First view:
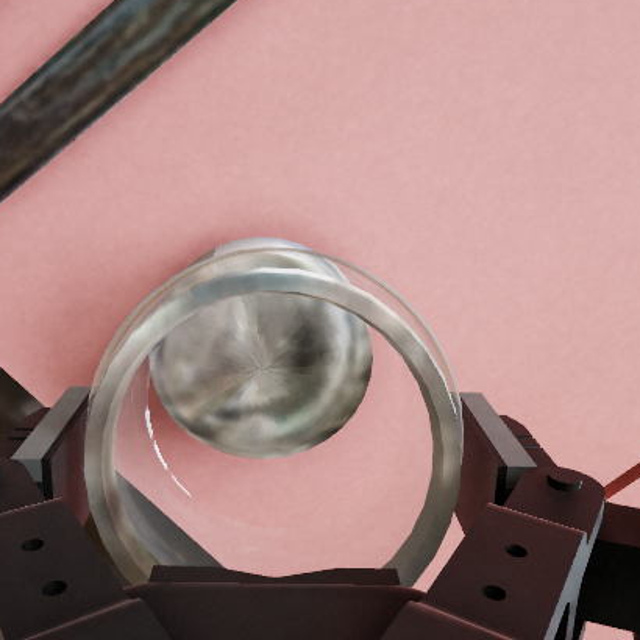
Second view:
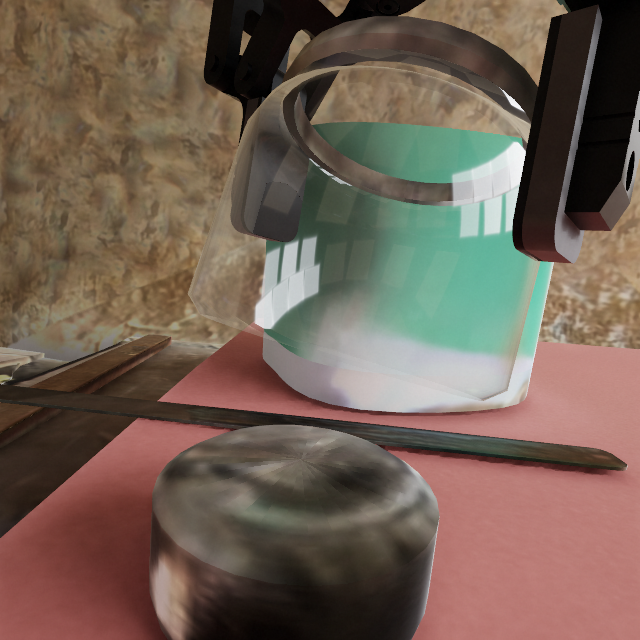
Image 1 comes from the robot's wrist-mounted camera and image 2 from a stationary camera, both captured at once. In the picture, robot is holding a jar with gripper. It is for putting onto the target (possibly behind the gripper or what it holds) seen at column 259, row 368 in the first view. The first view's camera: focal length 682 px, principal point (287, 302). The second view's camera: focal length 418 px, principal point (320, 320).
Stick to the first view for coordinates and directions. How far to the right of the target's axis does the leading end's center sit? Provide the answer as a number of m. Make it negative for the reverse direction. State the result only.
0.0057
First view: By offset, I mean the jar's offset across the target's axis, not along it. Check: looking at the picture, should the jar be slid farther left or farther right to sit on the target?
Farther left
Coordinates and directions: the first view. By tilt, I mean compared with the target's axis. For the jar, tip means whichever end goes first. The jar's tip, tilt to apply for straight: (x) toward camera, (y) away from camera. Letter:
x
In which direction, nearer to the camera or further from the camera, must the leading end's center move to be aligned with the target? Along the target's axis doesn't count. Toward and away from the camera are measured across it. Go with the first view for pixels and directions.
Further
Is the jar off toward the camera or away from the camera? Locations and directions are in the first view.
toward the camera
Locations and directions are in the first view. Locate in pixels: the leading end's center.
(277, 400)
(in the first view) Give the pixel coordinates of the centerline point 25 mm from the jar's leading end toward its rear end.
(275, 418)
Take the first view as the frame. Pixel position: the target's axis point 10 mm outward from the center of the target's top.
(257, 382)
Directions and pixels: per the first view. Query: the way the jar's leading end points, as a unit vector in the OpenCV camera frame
[0.00, -0.02, 1.00]
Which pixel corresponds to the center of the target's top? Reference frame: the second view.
(300, 460)
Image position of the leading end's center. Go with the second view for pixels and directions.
(338, 358)
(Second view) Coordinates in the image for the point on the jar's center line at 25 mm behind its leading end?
(367, 262)
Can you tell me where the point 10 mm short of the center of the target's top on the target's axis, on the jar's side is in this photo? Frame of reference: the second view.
(304, 422)
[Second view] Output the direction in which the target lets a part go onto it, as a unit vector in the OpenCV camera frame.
[-0.09, 0.99, 0.13]
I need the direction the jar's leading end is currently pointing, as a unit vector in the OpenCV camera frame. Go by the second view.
[-0.29, 0.95, -0.10]
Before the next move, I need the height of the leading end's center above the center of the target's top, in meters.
0.0277
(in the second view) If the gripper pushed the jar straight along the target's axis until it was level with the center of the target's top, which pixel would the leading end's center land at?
(327, 465)
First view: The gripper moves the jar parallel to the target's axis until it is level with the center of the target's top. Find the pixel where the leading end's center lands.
(279, 358)
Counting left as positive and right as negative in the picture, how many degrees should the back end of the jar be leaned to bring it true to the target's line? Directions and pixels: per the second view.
11°
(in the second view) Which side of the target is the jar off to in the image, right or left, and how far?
Right, 6.8 mm
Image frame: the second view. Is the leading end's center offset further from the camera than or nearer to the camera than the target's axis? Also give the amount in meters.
0.0012 m nearer
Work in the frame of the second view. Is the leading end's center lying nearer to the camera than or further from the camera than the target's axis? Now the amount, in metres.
0.0012 m nearer
